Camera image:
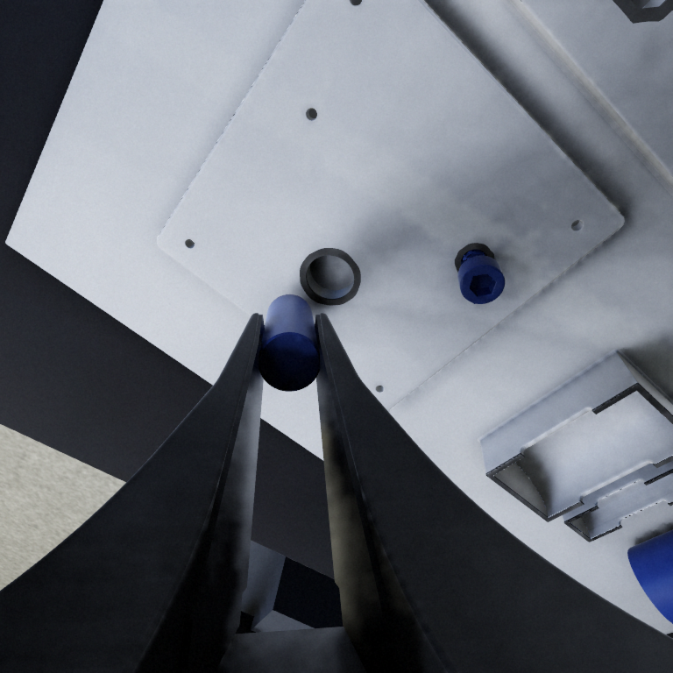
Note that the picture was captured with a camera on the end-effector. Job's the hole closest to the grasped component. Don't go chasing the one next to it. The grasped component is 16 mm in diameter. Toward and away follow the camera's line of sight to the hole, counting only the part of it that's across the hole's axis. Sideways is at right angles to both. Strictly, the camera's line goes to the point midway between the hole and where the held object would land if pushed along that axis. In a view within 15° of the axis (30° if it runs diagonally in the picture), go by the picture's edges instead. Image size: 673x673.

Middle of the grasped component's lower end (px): (289, 316)
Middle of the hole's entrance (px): (329, 278)
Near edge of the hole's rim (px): (338, 257)
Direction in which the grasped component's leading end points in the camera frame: [-0.10, -0.28, 0.95]
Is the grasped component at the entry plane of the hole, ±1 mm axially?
No
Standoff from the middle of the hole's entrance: 7.6 mm
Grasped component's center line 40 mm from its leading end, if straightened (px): (258, 384)
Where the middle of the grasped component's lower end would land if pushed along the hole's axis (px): (294, 306)
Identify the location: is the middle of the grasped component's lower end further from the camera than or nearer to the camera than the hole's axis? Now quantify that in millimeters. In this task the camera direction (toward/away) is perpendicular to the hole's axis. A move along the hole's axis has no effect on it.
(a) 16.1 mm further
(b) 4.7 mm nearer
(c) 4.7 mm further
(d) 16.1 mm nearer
a
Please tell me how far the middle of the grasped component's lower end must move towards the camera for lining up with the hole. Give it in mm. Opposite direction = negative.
16.1
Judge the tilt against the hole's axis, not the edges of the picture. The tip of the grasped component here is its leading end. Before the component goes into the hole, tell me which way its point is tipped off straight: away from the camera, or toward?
Away
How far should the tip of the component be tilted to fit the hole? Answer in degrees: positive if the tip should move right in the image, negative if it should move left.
+7°
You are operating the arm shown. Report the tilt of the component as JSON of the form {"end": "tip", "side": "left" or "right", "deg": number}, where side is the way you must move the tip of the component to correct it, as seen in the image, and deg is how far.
{"end": "tip", "side": "right", "deg": 7}
